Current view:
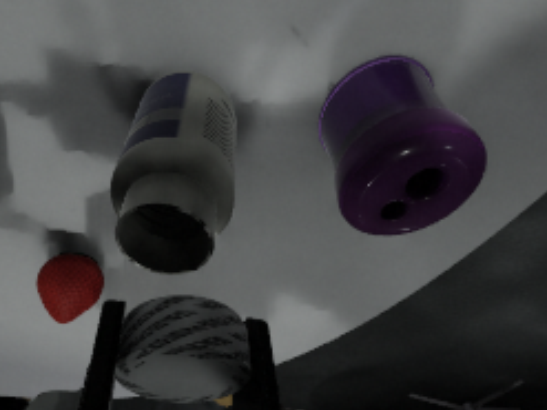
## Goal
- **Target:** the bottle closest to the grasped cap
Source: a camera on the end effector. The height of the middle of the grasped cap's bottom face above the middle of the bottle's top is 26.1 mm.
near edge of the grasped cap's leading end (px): [192, 293]
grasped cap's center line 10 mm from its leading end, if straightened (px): [180, 360]
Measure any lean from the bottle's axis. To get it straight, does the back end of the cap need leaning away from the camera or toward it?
Away from the camera
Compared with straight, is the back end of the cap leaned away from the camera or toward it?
Toward the camera
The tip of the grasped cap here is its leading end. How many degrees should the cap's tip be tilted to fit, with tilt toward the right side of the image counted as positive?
4°
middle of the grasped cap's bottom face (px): [184, 331]
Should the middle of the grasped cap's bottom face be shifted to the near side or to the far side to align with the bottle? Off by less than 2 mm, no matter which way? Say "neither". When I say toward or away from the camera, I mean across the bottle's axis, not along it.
near side
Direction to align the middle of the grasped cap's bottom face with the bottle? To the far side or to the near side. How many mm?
near side, 11 mm
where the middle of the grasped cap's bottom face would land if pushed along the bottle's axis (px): [191, 268]
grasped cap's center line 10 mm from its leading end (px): [183, 359]
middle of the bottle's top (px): [164, 243]
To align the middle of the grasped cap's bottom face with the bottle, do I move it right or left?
left
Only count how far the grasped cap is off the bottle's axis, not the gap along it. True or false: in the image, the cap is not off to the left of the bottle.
True
